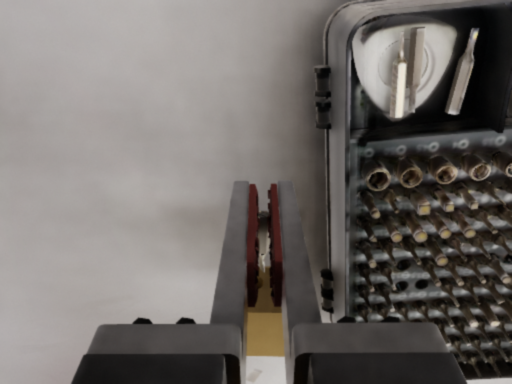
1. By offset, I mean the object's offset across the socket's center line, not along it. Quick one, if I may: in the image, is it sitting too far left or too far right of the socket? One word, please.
right
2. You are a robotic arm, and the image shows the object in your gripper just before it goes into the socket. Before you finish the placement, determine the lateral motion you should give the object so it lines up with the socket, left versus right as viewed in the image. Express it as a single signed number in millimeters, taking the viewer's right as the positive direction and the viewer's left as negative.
-2 mm
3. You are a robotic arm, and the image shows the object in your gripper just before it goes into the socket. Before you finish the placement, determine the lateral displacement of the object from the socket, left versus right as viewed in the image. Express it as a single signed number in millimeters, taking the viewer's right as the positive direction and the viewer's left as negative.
+2 mm
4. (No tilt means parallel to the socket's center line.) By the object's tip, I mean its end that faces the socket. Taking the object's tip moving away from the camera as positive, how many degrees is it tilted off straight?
-12.6°
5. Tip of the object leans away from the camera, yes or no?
No
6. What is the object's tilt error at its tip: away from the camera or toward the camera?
The tip is off by 12.6° toward the camera.
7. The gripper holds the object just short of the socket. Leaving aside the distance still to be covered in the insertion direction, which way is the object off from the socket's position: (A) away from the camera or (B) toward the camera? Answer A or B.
A
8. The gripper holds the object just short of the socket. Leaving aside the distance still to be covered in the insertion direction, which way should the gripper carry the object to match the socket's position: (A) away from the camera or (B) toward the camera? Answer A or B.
B
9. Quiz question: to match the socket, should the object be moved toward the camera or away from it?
Toward it
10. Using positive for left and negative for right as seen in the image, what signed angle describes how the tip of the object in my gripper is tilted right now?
5.7°
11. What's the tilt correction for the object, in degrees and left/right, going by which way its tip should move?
5.7° right
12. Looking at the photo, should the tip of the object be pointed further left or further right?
It should be pointed further right.
